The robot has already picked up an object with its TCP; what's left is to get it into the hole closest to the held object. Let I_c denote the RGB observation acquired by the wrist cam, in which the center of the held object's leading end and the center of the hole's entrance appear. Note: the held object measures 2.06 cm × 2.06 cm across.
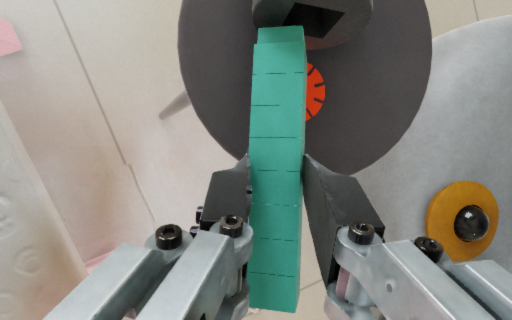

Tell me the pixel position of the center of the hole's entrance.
(310, 22)

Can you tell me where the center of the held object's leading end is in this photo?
(282, 37)

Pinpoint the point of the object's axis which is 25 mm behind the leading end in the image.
(280, 92)

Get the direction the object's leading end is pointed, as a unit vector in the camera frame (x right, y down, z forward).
[0.05, -0.99, 0.10]

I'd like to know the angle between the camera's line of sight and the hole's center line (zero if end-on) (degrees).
59

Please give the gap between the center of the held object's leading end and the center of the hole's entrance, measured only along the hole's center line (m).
0.0049

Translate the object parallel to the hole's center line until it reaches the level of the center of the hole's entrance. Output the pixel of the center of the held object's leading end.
(283, 26)

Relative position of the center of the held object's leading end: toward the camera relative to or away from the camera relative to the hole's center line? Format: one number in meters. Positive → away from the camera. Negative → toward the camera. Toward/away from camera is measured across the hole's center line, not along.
0.0035

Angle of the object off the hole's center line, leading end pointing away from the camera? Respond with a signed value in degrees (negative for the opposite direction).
-2

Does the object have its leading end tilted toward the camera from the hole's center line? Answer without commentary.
yes

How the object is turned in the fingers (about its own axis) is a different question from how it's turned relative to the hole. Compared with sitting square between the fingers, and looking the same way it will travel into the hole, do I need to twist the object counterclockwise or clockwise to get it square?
clockwise

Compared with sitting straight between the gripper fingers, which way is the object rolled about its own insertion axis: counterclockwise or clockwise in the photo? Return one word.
counterclockwise

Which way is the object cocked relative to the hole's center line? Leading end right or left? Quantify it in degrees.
0 degrees

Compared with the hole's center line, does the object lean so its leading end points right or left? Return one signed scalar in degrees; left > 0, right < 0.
0

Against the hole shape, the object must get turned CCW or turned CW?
CW

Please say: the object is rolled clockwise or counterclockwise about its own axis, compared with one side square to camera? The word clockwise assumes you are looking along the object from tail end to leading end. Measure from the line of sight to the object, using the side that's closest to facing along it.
counterclockwise
